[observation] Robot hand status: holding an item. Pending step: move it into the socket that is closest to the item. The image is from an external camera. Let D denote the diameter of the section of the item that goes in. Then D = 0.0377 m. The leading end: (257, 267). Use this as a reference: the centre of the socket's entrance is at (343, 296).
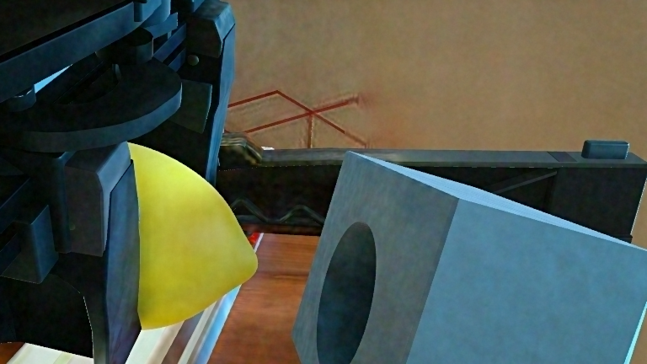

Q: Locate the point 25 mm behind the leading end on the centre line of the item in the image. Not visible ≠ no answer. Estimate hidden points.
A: (149, 242)

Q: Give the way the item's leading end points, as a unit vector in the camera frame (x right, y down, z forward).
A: [0.94, 0.26, 0.24]

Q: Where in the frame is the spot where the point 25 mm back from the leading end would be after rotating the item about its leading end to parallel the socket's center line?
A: (149, 243)

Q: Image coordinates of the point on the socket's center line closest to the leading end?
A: (251, 276)

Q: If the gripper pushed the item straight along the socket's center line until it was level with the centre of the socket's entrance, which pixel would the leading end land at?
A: (352, 288)

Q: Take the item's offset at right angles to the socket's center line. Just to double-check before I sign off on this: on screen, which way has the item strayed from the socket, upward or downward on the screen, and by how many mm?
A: Upward, 2.4 mm

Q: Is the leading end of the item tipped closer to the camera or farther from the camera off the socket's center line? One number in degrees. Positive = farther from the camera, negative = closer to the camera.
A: 0

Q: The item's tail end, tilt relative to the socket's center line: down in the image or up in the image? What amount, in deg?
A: up, 1 deg

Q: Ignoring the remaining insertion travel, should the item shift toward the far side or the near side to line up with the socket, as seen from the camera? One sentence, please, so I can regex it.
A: It should shift toward the far side.

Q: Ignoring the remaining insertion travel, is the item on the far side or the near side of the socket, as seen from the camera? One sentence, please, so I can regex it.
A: It is on the near side.
